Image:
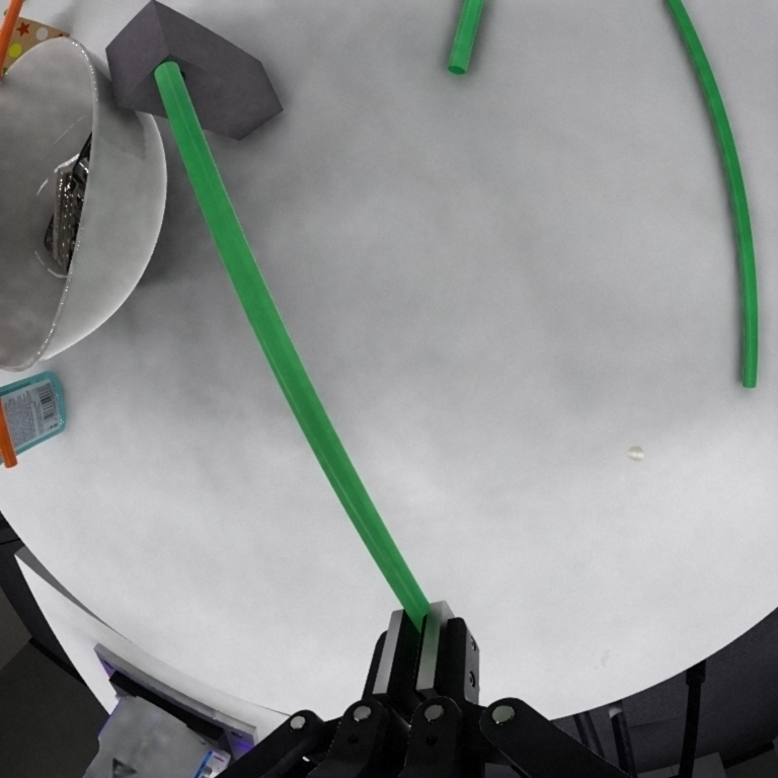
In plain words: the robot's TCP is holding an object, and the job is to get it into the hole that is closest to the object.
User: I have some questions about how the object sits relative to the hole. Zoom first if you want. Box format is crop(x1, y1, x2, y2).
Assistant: crop(100, 10, 230, 140)
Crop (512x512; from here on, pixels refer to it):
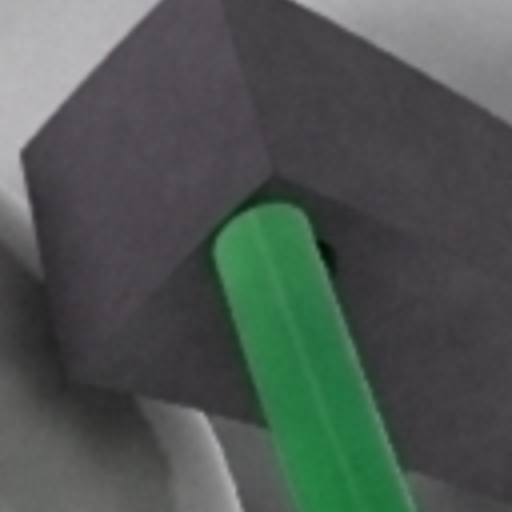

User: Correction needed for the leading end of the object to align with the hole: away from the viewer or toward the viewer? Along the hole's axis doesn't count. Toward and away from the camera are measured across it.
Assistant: away

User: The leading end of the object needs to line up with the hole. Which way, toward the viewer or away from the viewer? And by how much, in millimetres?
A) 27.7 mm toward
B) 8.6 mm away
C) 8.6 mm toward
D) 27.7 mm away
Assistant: B

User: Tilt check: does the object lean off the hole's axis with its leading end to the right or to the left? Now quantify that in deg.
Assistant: 1° left
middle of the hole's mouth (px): (282, 278)
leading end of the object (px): (261, 238)
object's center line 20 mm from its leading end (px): (315, 394)
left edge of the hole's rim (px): (227, 301)
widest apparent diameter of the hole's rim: 118 px
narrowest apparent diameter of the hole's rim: 68 px
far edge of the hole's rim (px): (292, 310)
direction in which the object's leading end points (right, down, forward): [-0.42, -0.89, -0.17]
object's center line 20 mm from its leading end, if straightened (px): (313, 399)
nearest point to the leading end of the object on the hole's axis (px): (287, 293)
